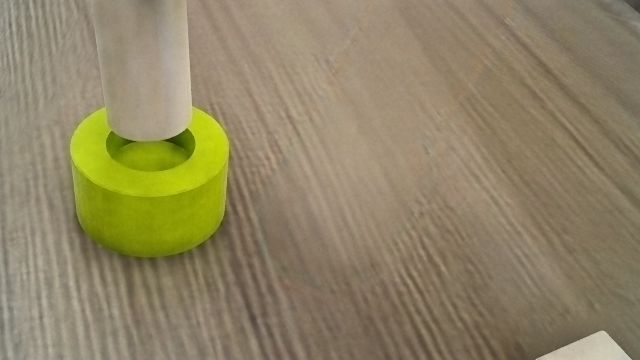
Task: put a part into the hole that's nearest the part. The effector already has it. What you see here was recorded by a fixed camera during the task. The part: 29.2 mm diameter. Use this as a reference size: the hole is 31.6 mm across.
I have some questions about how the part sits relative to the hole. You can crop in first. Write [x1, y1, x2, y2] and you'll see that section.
[30, 0, 280, 250]
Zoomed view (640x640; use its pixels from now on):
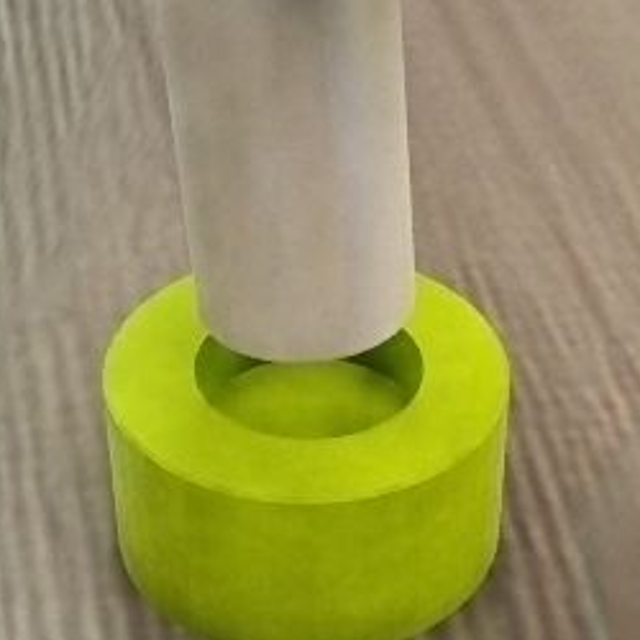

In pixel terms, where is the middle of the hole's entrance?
(310, 366)

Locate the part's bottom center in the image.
(308, 304)

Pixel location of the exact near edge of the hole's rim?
(311, 439)

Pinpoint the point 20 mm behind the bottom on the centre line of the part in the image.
(296, 176)

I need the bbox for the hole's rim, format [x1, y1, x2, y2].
[194, 298, 423, 439]

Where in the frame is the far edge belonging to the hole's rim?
(309, 298)

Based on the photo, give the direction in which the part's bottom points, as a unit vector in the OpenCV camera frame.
[-0.06, 0.79, 0.62]

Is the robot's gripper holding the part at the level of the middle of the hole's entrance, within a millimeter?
No

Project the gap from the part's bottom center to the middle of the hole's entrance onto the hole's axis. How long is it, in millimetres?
11 mm

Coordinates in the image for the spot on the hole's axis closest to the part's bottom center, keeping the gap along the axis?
(309, 302)

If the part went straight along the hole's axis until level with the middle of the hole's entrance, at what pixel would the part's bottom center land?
(309, 367)

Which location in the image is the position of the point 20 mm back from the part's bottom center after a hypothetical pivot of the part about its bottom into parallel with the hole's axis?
(306, 181)

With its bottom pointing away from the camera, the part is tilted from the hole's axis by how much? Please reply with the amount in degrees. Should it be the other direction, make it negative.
-3.5

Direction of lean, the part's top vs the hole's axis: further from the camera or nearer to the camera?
Further

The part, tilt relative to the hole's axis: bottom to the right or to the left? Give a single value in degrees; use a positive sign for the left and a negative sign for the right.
-3.7
